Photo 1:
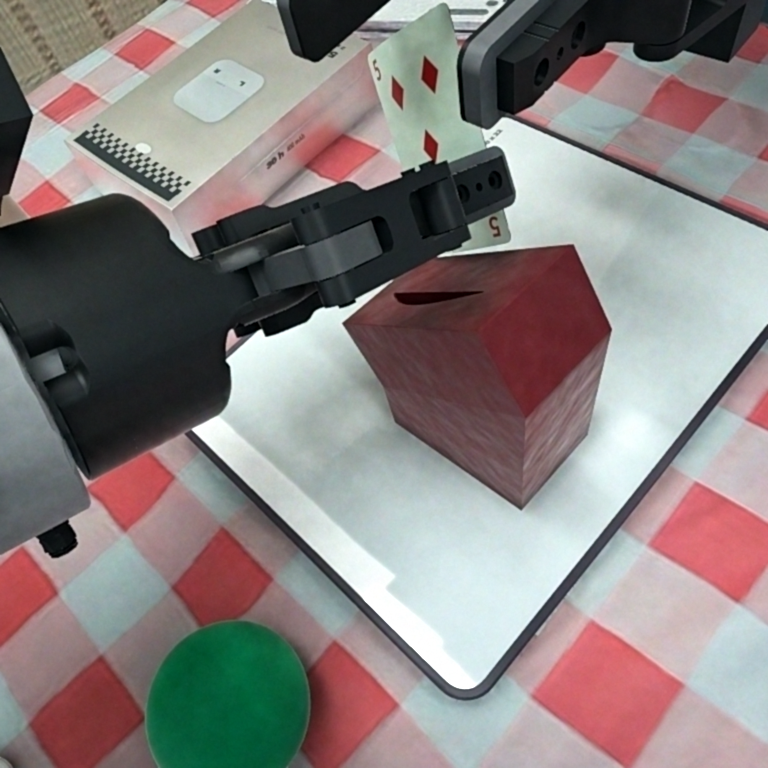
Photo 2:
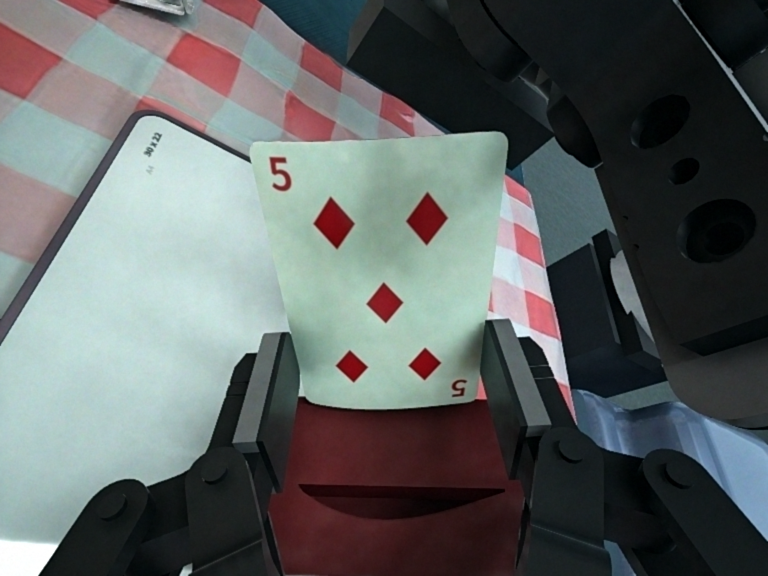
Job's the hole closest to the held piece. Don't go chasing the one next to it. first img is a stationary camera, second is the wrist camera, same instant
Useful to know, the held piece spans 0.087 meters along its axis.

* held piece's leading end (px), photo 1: (464, 250)
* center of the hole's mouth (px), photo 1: (427, 298)
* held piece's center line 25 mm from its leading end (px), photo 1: (447, 191)
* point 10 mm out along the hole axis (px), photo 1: (415, 277)
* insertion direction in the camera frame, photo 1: [0.50, 0.77, 0.40]
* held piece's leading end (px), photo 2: (390, 405)
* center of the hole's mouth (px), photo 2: (400, 502)
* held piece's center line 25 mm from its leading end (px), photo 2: (387, 349)
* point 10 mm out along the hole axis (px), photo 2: (400, 493)
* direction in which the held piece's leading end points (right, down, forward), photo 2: [0.04, 0.81, 0.59]
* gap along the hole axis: 3.9 mm
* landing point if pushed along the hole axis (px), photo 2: (390, 409)
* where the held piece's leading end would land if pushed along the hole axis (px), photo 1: (468, 258)
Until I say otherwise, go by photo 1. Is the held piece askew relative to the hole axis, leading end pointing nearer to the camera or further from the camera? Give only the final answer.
nearer
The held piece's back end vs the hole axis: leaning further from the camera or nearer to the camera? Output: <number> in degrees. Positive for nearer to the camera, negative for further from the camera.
-9.5
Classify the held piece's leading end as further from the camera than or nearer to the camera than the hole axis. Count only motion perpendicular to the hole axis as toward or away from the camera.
further
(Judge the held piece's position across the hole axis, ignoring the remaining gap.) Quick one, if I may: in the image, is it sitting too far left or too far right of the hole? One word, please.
right
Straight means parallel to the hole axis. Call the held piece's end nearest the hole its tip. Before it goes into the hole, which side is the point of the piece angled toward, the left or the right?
It's angled toward the left.
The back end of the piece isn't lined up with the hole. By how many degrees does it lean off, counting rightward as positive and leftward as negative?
+11.8°
